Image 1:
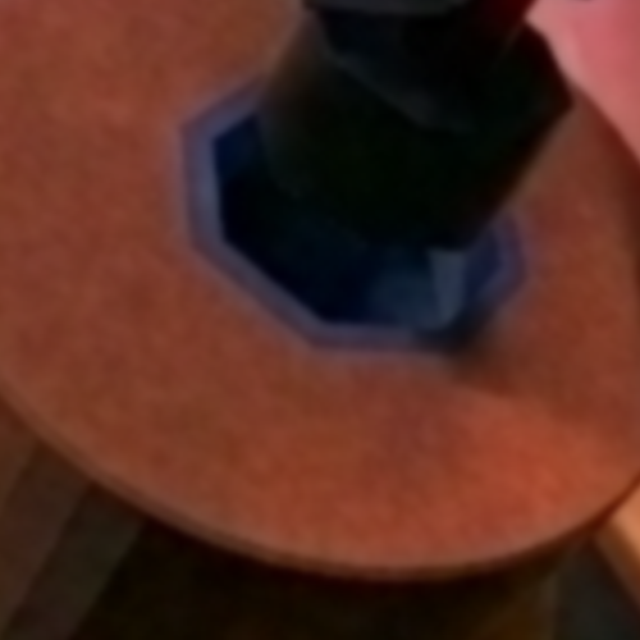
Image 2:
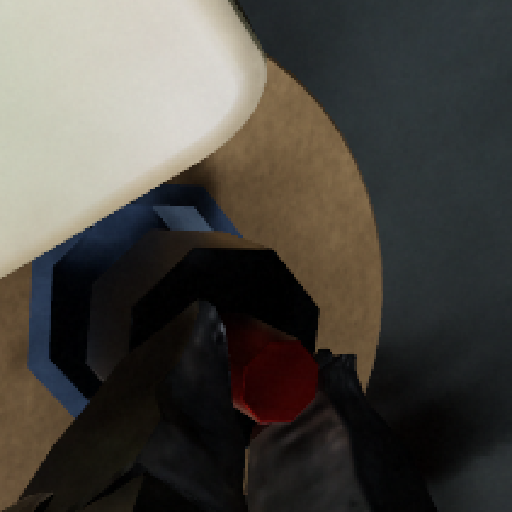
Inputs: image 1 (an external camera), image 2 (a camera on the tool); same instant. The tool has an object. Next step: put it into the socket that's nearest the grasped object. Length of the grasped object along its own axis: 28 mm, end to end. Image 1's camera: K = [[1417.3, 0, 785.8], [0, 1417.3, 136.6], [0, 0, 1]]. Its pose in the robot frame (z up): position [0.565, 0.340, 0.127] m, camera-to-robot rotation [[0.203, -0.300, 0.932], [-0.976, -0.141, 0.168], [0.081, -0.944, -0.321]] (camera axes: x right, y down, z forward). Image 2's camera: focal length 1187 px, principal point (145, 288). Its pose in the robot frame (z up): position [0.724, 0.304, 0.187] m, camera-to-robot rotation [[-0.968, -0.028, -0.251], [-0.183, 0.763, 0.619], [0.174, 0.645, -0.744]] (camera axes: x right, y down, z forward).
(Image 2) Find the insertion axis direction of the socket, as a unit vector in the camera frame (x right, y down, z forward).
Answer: [-0.45, -0.11, 0.89]
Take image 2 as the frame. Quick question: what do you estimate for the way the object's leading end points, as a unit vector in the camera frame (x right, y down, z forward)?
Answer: [-0.36, -0.19, 0.92]
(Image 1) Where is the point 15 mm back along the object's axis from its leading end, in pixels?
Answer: (450, 40)
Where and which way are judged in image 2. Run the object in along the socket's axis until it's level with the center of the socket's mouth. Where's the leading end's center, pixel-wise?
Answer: (151, 316)
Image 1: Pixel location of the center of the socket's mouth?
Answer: (362, 205)
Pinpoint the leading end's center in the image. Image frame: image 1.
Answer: (386, 157)
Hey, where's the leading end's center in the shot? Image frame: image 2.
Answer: (178, 323)
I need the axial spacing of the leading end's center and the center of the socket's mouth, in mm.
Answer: 7.3 mm
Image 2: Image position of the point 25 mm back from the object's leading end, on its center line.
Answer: (266, 374)
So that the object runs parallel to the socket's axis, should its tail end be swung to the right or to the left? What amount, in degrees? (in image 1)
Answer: Right, 3.3 degrees
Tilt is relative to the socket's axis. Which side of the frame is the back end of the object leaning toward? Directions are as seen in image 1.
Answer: Left
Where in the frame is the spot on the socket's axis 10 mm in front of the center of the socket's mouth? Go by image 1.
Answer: (404, 142)
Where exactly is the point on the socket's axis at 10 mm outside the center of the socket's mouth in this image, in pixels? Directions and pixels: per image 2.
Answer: (185, 322)
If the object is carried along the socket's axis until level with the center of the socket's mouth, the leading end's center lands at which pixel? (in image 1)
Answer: (356, 203)
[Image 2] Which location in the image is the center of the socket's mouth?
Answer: (149, 311)
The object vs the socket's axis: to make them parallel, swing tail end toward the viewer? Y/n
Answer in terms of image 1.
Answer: Yes
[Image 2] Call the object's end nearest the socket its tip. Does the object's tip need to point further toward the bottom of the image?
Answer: Yes
